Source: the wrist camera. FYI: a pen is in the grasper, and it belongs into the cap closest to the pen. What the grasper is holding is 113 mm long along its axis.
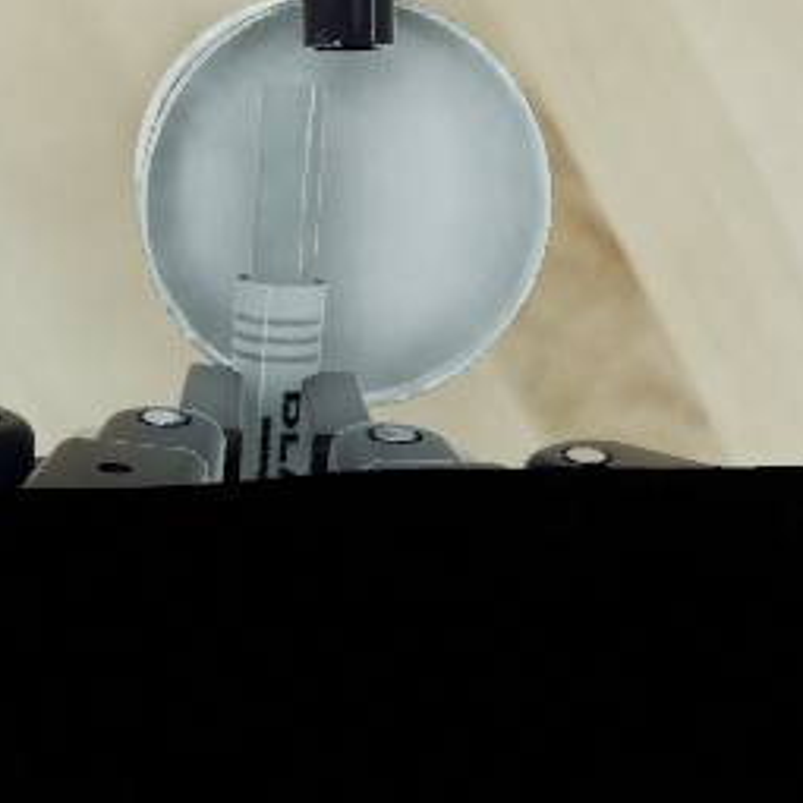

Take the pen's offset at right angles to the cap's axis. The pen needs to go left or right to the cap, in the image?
Right
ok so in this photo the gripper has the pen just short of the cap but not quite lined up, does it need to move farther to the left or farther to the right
farther to the right
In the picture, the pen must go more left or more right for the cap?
More right
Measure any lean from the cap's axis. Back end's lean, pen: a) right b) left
b
